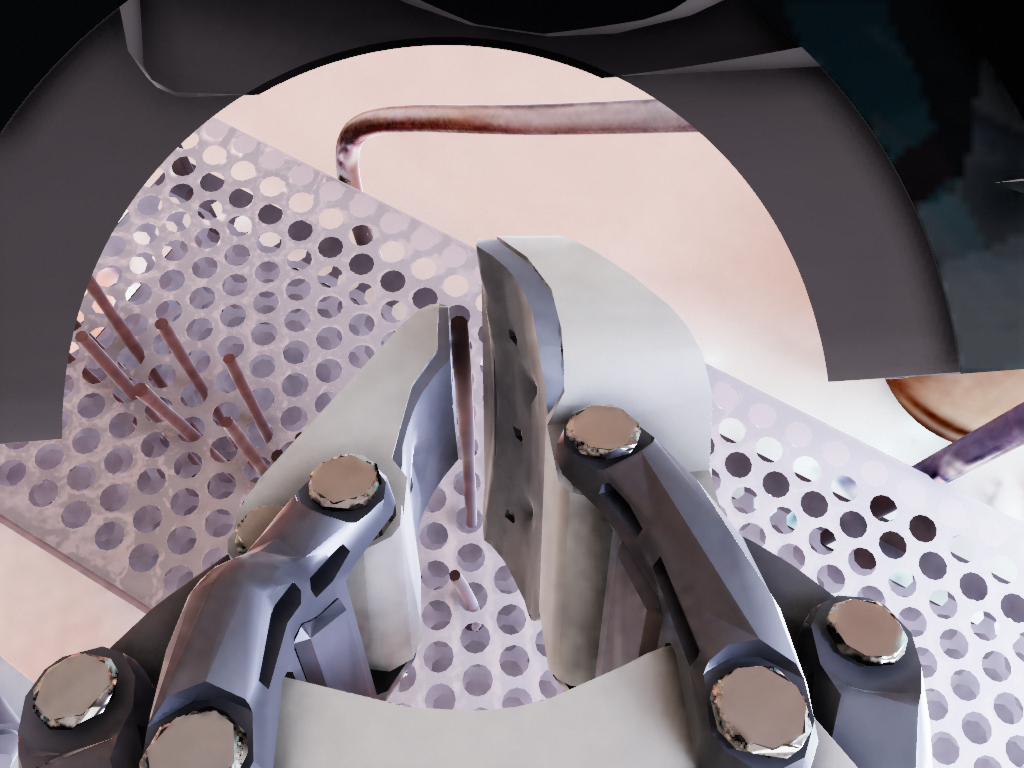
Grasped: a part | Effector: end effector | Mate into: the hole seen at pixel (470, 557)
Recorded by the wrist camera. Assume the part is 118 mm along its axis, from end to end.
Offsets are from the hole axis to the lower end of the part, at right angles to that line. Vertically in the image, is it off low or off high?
High
